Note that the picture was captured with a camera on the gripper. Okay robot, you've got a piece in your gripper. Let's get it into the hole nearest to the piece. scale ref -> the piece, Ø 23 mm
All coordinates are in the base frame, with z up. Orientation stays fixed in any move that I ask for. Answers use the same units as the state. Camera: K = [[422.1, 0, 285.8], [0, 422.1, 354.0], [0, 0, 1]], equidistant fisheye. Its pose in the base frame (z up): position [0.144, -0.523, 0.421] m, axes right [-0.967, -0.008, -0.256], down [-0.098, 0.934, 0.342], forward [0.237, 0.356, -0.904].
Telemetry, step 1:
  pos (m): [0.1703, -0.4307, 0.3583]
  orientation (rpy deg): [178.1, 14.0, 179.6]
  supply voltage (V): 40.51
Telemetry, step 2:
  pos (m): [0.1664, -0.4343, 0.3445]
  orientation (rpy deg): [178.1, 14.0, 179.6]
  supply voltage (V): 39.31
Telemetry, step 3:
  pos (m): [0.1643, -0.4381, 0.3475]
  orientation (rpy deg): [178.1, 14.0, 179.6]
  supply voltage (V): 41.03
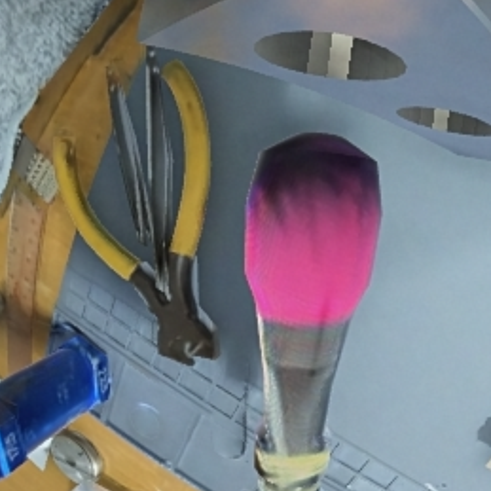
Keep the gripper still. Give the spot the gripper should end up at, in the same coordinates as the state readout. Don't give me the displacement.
[0.1643, -0.4381, 0.3475]
